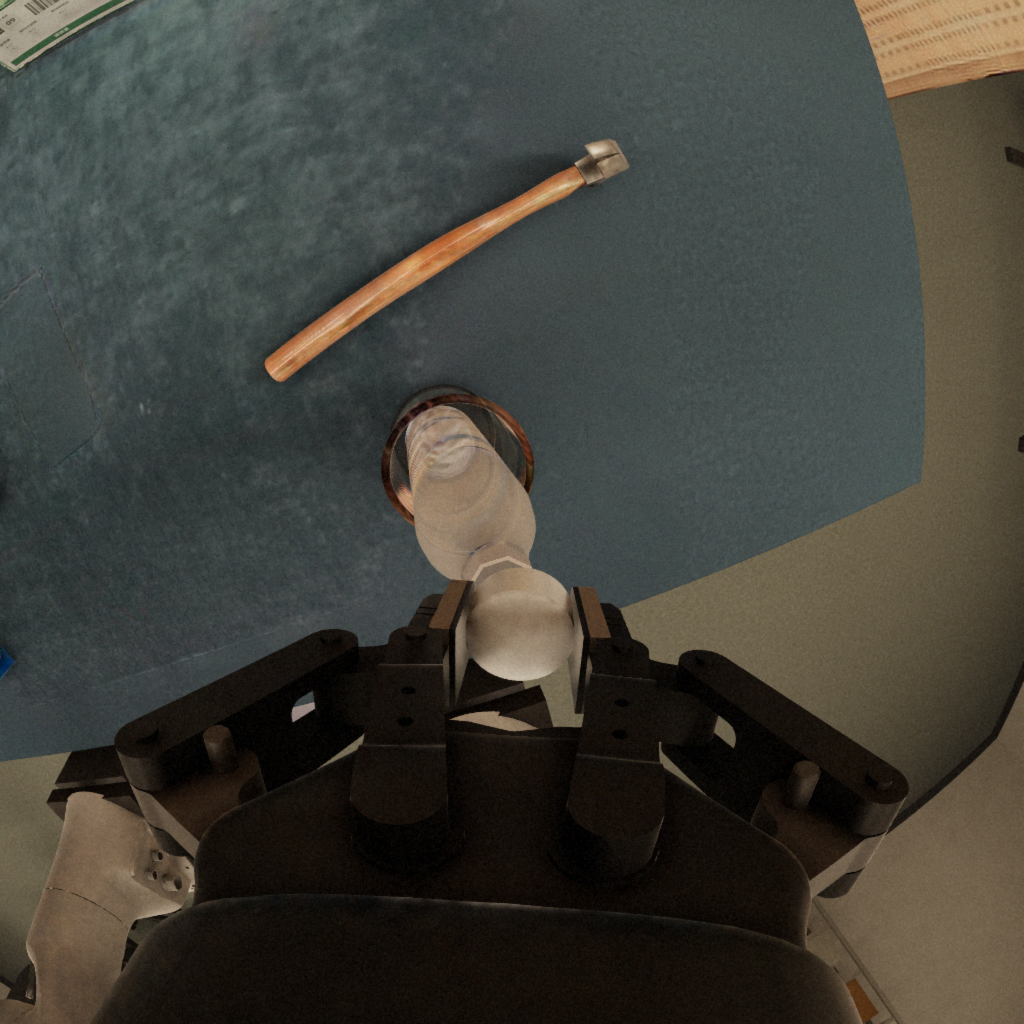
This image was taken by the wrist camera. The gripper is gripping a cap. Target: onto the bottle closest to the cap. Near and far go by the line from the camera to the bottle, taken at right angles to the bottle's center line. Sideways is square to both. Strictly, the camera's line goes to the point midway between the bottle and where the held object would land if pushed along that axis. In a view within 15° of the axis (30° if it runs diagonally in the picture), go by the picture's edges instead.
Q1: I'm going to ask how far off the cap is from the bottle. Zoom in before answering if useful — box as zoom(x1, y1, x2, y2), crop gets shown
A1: zoom(420, 510, 610, 700)
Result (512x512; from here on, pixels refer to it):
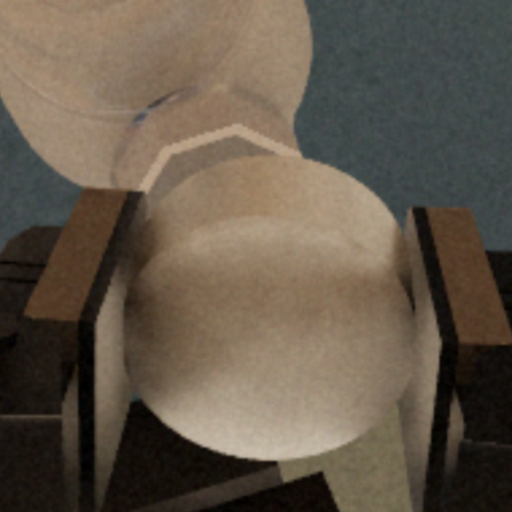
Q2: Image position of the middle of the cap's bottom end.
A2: (272, 278)
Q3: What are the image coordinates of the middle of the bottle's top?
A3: (222, 212)
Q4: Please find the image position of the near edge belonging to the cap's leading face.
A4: (225, 161)
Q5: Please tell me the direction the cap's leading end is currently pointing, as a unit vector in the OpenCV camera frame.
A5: [0.05, -0.35, 0.93]
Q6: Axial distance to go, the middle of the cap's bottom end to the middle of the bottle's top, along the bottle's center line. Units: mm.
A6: 26.4 mm
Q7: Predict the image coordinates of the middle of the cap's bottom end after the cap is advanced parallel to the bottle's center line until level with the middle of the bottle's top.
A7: (223, 170)
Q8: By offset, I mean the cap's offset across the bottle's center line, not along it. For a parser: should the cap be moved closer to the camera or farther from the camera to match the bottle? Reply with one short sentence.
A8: It should be moved farther from the camera.
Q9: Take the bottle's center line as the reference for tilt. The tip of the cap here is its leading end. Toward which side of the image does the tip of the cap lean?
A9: Right
